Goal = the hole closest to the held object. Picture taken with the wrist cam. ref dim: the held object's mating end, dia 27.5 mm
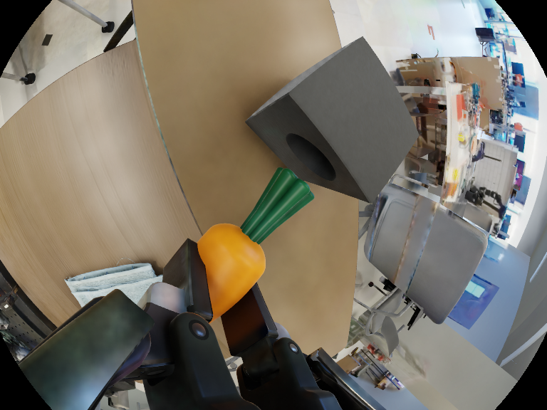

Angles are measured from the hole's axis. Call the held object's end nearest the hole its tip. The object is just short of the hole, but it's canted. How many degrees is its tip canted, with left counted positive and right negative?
+1.8°
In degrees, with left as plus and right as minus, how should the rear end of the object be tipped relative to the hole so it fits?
+1.8°
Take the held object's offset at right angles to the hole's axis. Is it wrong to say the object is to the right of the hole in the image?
No
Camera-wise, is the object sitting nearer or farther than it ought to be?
nearer
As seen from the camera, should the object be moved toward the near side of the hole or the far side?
far
